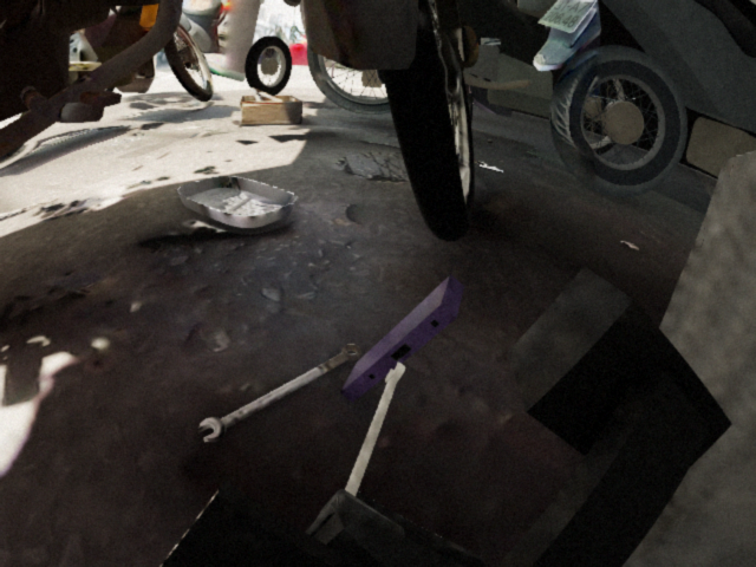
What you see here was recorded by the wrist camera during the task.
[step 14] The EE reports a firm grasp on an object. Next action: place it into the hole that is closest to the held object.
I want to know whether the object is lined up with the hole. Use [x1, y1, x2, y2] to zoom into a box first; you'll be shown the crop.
[350, 300, 490, 440]
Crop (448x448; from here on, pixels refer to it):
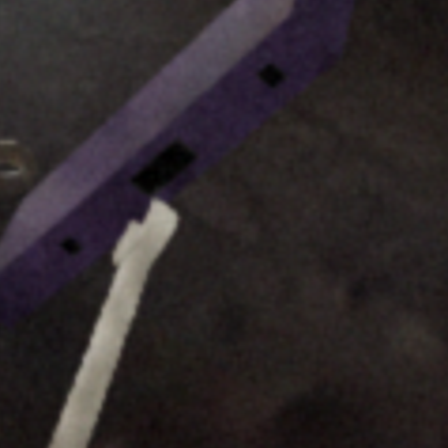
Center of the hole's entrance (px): (163, 168)
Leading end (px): (152, 215)
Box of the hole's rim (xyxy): [130, 140, 197, 196]
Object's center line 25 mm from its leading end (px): (125, 292)
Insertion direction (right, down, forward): [0.31, -0.47, 0.83]
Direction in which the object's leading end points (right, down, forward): [0.25, -0.38, 0.89]
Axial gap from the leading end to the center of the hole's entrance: 10 mm
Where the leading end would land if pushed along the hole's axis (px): (166, 183)
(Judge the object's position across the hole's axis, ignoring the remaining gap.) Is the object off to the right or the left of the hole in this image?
The right
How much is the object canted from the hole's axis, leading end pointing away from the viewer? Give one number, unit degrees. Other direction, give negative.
7
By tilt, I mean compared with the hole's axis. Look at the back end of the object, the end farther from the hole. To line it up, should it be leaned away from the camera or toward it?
Away
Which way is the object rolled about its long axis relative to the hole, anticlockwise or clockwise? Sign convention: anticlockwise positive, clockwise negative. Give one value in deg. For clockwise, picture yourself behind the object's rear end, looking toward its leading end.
4
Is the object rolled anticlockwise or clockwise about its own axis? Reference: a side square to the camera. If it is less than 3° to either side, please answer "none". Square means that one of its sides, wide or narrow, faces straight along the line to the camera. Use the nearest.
Clockwise
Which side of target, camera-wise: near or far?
Far.
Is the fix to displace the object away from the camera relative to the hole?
No
